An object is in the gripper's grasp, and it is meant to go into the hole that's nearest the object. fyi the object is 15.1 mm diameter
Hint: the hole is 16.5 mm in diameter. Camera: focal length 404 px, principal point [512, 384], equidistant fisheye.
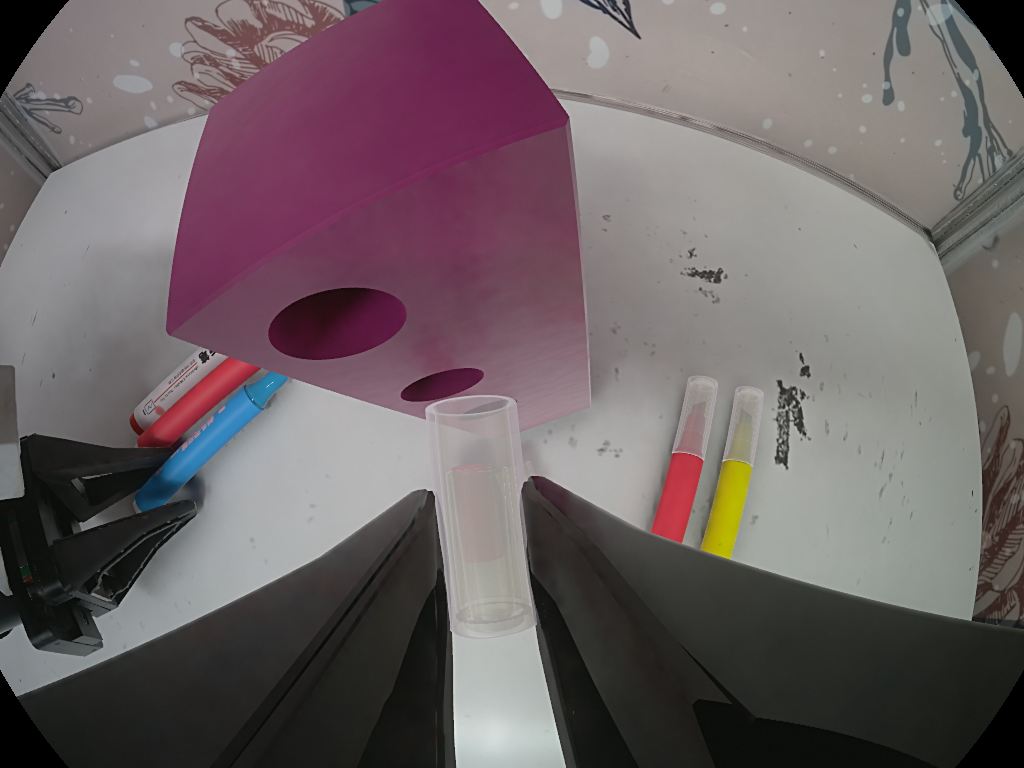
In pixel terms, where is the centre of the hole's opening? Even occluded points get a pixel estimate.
[442, 386]
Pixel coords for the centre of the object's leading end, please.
[470, 406]
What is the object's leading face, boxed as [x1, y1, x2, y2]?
[425, 394, 515, 415]
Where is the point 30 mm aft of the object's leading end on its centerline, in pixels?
[489, 587]
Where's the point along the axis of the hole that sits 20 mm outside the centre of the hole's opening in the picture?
[472, 488]
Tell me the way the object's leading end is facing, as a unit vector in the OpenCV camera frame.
[-0.11, -0.96, 0.26]
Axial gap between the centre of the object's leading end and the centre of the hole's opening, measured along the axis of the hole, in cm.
0.73 cm
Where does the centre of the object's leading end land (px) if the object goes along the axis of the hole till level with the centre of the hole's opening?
[459, 366]
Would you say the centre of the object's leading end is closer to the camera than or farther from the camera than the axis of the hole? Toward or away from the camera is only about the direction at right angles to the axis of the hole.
closer
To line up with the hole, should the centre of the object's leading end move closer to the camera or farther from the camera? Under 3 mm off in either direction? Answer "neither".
farther
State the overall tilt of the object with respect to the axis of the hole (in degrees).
11°
